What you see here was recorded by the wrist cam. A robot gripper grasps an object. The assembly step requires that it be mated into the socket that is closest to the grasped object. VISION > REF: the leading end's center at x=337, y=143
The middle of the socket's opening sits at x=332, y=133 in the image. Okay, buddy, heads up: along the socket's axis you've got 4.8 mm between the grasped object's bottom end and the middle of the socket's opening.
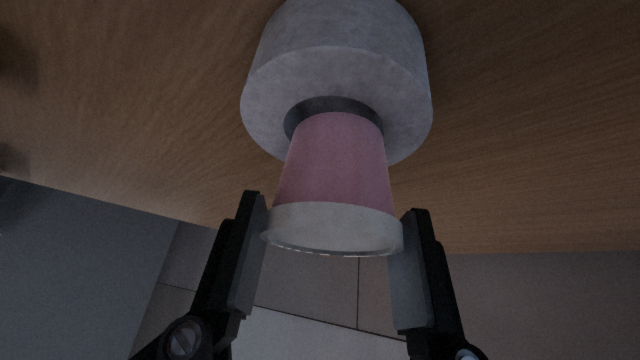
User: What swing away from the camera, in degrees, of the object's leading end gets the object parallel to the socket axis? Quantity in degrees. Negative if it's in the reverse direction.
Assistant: 0
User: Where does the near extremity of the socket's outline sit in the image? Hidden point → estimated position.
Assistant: x=335, y=95
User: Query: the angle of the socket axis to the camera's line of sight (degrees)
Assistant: 53
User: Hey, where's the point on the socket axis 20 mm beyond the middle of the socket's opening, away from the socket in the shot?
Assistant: x=329, y=168
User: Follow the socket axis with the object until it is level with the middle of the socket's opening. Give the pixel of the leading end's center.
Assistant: x=337, y=135
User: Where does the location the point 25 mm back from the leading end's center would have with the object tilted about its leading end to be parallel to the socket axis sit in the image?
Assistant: x=333, y=188
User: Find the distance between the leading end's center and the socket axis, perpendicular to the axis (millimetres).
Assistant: 3
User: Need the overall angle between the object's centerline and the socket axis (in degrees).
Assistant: 1
